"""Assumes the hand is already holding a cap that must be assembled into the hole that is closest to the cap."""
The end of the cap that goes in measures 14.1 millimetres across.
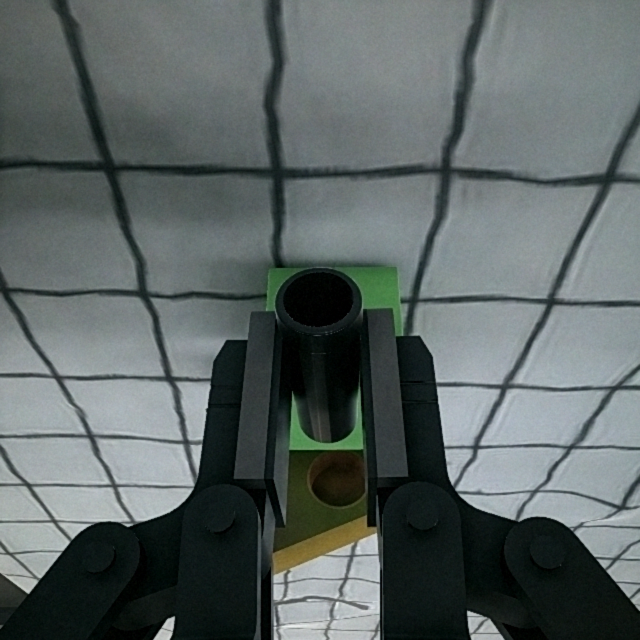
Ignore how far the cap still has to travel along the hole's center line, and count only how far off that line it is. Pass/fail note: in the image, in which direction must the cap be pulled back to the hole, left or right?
Right
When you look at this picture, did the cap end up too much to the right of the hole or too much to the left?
left
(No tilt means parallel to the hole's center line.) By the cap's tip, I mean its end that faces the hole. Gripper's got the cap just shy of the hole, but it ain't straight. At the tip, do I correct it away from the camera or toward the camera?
Away
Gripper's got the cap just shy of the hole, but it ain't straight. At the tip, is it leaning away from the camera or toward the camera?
Toward
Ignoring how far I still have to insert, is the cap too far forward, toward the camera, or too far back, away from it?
It's too far forward.
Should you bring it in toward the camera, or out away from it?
Out away from it
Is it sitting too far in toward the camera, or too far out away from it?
Too far in toward the camera
